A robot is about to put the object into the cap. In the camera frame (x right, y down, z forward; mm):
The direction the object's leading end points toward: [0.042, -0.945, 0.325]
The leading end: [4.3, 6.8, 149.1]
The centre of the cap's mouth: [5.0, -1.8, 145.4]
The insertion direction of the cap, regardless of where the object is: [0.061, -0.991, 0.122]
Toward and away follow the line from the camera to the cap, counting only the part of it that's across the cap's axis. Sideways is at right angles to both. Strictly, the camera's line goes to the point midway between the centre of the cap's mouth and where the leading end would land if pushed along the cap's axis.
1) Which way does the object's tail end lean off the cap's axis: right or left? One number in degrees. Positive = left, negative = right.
-1

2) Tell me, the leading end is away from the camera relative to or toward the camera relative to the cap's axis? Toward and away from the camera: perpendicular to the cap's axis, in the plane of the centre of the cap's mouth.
Away

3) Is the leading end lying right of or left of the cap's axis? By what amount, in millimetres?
0.4 mm left

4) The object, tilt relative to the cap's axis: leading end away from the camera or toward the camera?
Away
